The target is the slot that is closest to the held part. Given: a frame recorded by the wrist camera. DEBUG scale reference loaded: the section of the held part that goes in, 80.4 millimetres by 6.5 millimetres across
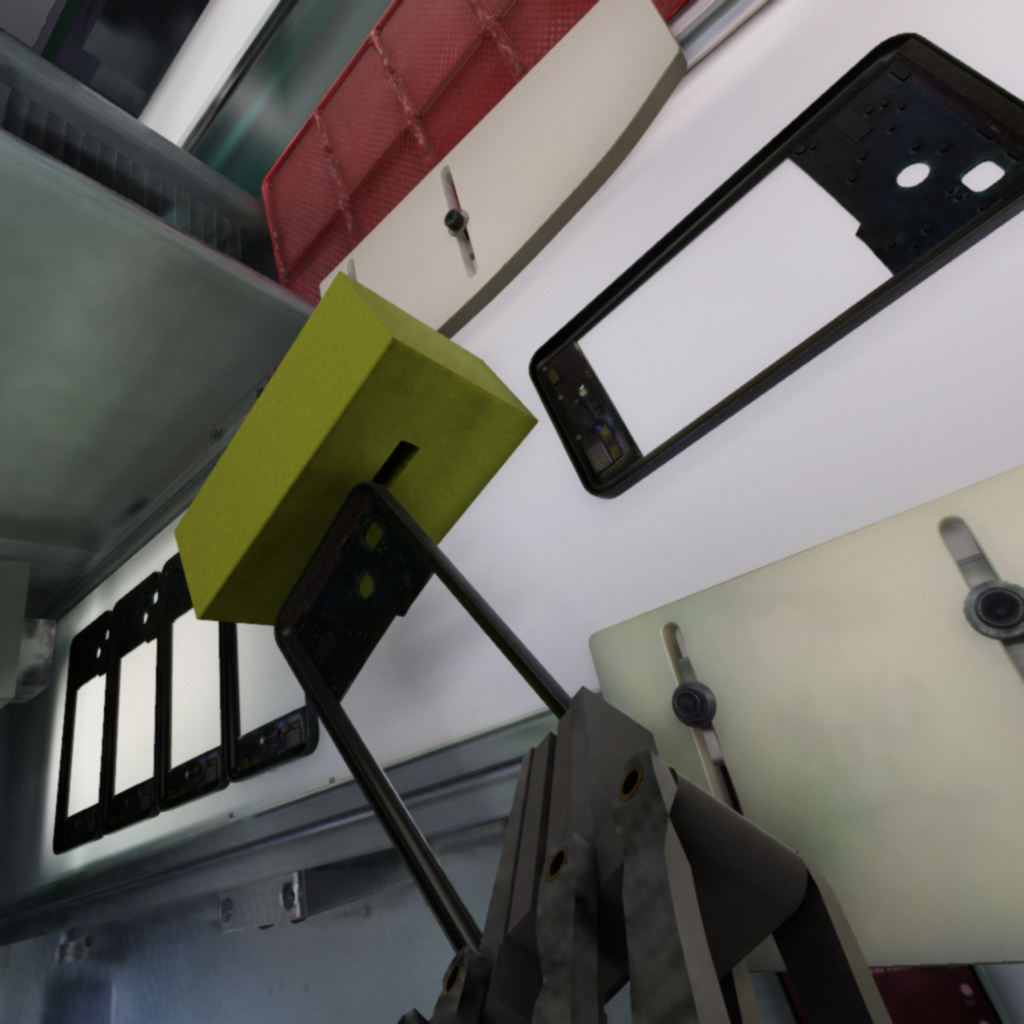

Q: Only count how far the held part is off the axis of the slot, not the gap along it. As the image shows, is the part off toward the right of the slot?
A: No
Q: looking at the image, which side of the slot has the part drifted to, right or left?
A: left
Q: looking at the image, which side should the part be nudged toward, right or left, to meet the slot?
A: right
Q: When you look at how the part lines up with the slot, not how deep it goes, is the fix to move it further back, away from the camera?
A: No
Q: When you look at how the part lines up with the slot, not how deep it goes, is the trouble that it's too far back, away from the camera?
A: Yes
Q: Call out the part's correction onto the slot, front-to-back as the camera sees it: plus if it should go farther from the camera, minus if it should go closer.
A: -1 mm
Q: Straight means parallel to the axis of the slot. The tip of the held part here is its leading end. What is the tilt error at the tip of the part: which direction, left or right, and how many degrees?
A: Left, 8°
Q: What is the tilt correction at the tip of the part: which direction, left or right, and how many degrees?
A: Right, 8°
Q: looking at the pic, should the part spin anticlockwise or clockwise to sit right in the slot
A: clockwise
